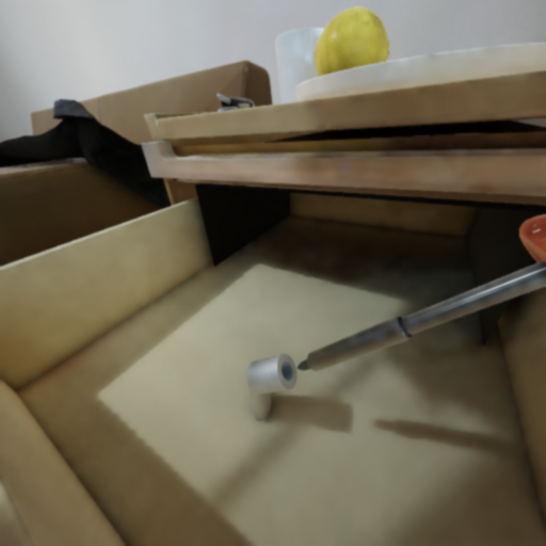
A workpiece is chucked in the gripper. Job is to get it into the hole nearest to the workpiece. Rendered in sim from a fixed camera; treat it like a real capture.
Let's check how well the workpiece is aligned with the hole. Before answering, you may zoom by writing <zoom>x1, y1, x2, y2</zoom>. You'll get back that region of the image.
<zoom>260, 320, 370, 430</zoom>
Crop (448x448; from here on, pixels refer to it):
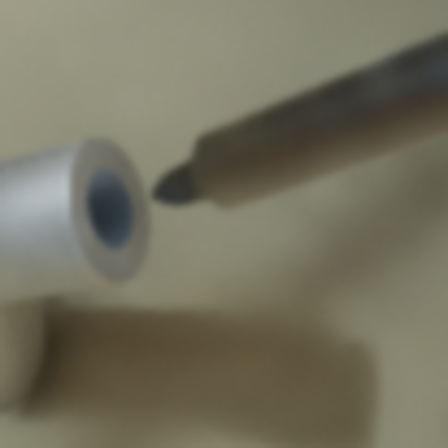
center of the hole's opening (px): (110, 208)
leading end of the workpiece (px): (153, 195)
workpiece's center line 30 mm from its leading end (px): (341, 123)
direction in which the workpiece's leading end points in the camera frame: [-0.64, 0.50, 0.58]
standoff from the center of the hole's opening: 8 mm
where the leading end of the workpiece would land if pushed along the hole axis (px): (103, 206)
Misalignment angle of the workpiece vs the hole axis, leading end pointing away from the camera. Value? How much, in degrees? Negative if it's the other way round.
9
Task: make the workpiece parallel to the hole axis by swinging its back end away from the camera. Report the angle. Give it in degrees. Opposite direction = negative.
9
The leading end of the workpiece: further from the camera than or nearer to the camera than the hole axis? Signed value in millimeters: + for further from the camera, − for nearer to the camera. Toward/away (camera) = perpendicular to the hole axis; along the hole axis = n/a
-2
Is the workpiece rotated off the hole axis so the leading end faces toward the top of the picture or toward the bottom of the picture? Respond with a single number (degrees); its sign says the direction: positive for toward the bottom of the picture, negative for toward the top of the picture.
6
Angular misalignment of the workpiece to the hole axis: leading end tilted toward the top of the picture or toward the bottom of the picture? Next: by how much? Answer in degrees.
down, 6 degrees
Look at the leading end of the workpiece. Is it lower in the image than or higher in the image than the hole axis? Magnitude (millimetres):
0 mm
